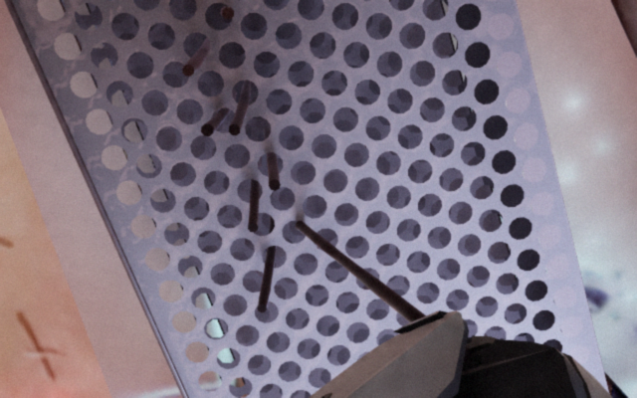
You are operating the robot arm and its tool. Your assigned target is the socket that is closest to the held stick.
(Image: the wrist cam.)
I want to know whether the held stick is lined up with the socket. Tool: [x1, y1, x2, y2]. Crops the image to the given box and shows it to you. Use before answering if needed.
[260, 180, 360, 280]
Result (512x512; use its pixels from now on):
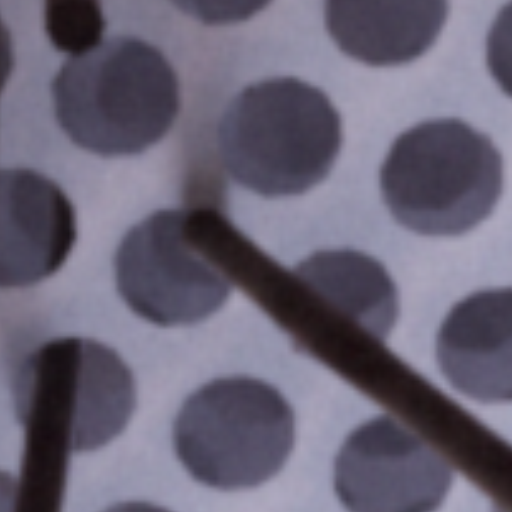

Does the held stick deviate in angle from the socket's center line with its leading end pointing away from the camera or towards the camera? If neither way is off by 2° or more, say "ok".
Away

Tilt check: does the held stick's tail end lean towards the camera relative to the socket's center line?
Yes

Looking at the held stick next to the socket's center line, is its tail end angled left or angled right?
Right

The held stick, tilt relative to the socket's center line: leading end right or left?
Left

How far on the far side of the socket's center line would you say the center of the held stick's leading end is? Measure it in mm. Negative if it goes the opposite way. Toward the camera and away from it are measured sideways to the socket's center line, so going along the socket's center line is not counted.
-2.3

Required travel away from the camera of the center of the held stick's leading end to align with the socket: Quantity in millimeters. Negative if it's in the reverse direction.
2.3

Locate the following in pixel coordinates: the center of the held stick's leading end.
(204,232)

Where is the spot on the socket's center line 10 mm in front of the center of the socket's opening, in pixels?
(183,321)

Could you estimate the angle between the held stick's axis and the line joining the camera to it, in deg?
17.5°

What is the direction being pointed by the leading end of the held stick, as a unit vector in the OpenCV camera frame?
[-0.26, -0.15, 0.95]

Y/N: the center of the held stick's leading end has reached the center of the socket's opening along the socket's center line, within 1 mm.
Yes

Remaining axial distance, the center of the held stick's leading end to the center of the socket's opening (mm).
0.9 mm

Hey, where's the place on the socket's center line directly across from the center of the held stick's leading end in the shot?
(176,272)

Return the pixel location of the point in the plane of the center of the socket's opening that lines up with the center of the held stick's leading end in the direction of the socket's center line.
(204,228)

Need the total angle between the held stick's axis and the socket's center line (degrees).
13.0°
